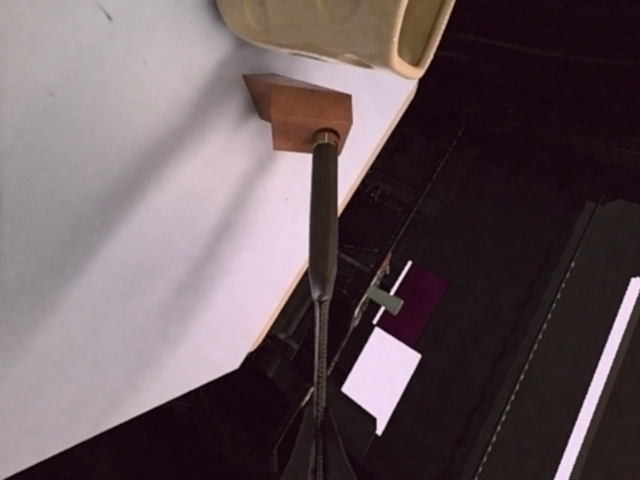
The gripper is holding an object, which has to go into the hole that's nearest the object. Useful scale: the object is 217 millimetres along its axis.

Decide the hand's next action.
It's lined up and straight, so guide it straight in.
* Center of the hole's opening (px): (326, 137)
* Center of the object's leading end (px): (325, 139)
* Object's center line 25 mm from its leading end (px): (325, 170)
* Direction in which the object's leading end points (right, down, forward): [0.00, -0.98, 0.21]
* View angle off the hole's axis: 51°
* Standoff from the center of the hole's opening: 1 mm
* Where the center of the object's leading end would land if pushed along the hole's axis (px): (325, 137)
